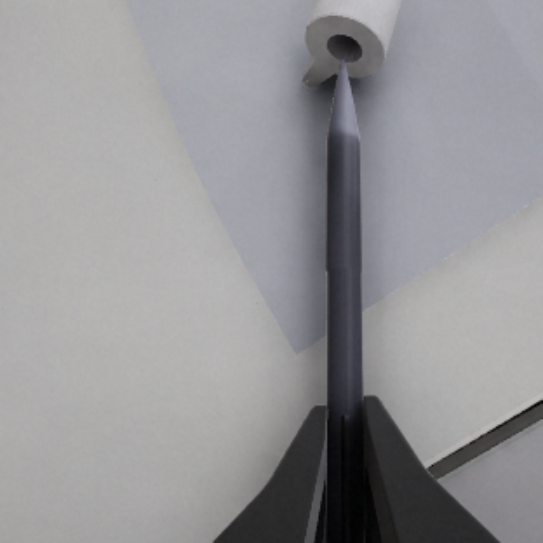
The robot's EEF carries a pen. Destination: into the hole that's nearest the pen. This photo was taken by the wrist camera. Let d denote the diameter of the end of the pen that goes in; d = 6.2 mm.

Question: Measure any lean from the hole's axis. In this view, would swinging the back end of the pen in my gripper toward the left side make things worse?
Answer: No
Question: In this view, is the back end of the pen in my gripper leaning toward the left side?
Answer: No
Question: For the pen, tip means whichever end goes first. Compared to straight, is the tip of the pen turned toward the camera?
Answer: No
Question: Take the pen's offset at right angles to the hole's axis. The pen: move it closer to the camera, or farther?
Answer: Closer
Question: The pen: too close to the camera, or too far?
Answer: Too far
